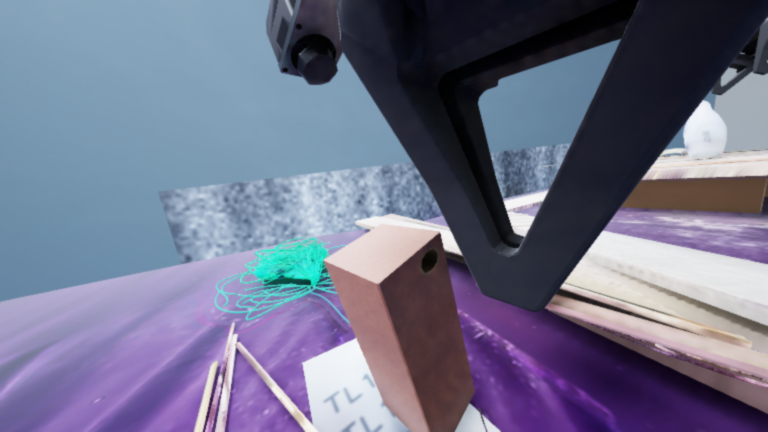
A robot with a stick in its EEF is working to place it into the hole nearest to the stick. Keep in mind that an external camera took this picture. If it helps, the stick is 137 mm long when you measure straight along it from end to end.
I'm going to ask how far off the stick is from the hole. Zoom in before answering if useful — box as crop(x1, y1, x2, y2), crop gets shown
crop(420, 120, 650, 350)
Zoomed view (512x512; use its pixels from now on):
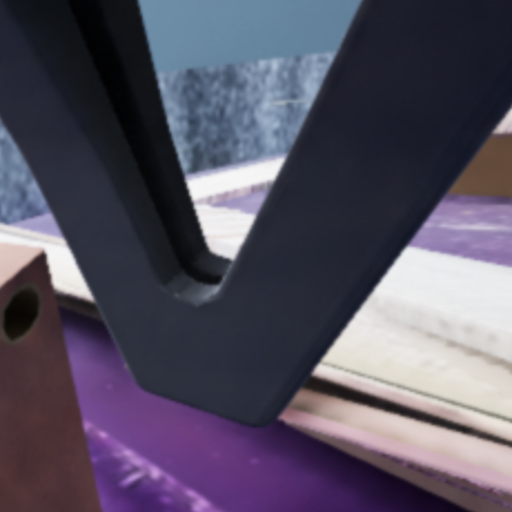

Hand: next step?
Swing the stick's back end 3° closer to the camera, pivoting on its leading end. Shift the stick 1.9 mm up in the image. Then guide it straight in.
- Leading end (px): [132, 355]
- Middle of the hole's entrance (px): [21, 313]
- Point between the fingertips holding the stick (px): [207, 392]
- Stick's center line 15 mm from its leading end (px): [265, 395]
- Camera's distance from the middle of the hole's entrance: 8.3 cm
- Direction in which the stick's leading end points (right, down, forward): [-0.70, -0.10, 0.71]
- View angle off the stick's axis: 70°
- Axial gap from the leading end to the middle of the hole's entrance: 17.9 mm
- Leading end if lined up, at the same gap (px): [132, 340]
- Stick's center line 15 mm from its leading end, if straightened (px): [265, 391]
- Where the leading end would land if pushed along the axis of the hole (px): [23, 325]
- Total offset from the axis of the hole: 2.2 mm
